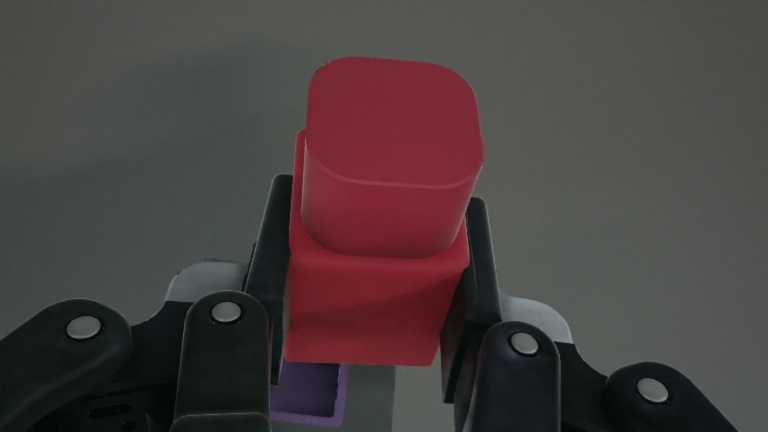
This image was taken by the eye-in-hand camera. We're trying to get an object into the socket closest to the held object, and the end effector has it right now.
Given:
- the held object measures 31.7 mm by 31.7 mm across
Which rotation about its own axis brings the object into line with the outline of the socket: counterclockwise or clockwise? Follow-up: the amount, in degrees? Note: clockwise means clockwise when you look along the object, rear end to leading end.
5° clockwise
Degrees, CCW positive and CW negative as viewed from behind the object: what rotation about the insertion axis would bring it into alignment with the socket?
-5°
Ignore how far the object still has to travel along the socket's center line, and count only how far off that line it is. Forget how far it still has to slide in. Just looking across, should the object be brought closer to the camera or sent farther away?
farther away
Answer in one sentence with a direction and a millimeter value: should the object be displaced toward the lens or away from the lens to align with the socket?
It should be displaced 2.2 mm away from the lens.
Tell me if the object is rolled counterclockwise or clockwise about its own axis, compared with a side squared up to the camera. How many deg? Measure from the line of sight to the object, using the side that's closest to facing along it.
10° counterclockwise
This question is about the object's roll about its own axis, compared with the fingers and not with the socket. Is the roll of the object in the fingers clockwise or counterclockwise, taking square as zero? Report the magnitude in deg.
5° counterclockwise
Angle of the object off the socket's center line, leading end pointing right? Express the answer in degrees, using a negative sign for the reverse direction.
-1
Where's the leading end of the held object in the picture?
x=359, y=299
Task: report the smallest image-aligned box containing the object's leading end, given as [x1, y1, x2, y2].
[283, 236, 433, 367]
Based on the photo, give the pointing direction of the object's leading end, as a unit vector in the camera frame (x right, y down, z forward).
[-0.13, 0.60, 0.79]
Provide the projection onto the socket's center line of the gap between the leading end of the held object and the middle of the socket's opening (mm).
32.7
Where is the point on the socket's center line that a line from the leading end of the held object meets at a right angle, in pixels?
x=277, y=284
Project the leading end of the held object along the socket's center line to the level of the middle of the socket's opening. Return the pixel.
x=348, y=361
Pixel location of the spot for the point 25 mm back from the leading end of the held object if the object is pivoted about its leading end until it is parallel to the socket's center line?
x=370, y=235
